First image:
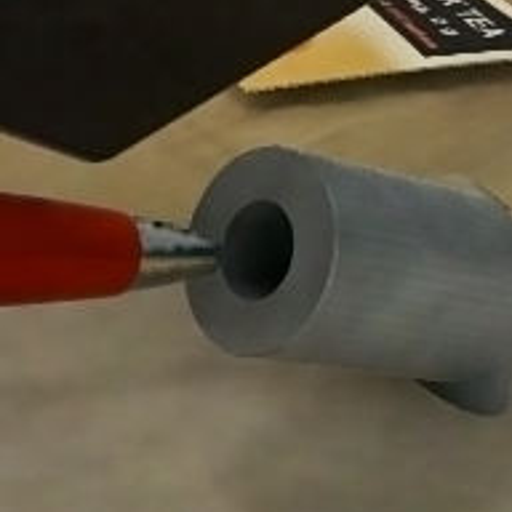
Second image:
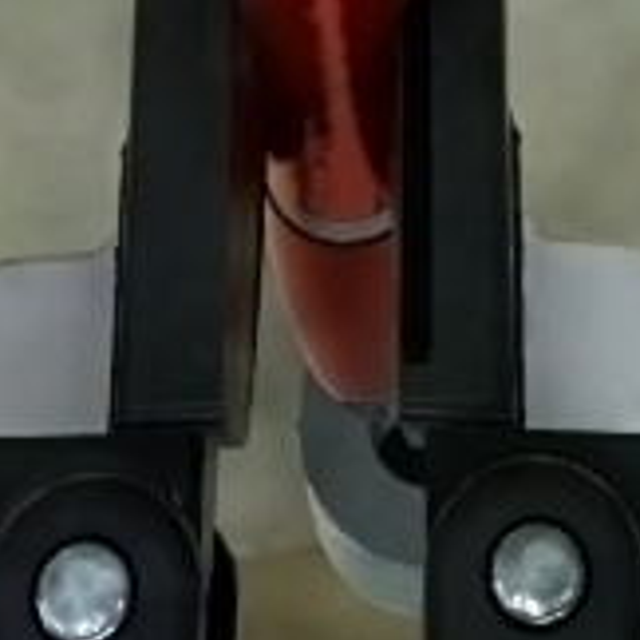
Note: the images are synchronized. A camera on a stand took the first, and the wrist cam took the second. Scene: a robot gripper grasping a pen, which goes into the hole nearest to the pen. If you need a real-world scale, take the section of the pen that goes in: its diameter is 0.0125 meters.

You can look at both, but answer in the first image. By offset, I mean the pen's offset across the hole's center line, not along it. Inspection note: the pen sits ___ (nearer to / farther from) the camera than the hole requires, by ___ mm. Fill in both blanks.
Nearer to, 6.0 mm

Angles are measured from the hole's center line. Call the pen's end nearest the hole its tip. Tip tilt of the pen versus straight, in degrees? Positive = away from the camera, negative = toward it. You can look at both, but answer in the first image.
-1.6°

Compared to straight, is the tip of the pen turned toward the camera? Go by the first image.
Yes

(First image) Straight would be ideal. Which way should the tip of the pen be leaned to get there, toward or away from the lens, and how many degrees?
Away from the lens, 1.6°

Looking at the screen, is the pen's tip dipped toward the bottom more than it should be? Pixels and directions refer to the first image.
No

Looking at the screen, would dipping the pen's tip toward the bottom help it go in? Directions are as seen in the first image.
Yes

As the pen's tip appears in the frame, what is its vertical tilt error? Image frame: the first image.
Tip tilted up

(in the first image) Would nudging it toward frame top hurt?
No
